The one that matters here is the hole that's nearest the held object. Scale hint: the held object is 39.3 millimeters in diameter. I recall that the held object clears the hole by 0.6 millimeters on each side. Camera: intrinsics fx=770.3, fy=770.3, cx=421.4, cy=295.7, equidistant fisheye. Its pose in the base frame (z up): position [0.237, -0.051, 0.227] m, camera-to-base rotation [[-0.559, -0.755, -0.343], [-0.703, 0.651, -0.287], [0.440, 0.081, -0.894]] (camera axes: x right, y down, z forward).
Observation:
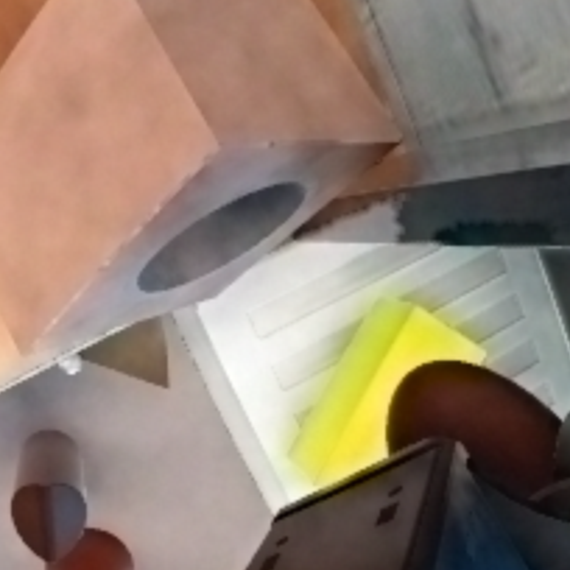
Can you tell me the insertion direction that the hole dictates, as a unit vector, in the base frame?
[0.91, -0.19, -0.37]
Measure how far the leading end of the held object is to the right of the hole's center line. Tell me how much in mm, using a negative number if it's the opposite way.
18.7
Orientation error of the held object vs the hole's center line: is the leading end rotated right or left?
Left
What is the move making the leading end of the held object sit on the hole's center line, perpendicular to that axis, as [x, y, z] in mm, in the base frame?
[1.8, 18.0, -4.9]
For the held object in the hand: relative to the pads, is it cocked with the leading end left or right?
Left
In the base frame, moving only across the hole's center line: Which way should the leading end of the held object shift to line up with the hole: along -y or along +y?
+y
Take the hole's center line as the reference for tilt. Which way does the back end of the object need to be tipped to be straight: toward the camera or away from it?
The back end needs to be tipped toward the camera.
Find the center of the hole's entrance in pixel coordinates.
x=222, y=239
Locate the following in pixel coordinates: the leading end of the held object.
x=411, y=370
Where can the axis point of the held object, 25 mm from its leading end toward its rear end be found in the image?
x=481, y=465
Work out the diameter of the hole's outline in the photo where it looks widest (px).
195 px
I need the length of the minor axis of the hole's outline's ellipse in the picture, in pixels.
52 px
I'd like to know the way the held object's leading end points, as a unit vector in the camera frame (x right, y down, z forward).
[-0.58, -0.81, -0.11]
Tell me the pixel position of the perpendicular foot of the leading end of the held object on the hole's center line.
x=332, y=420
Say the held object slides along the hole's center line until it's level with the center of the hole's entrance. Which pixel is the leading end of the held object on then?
x=299, y=191
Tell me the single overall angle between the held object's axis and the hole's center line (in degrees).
11 deg
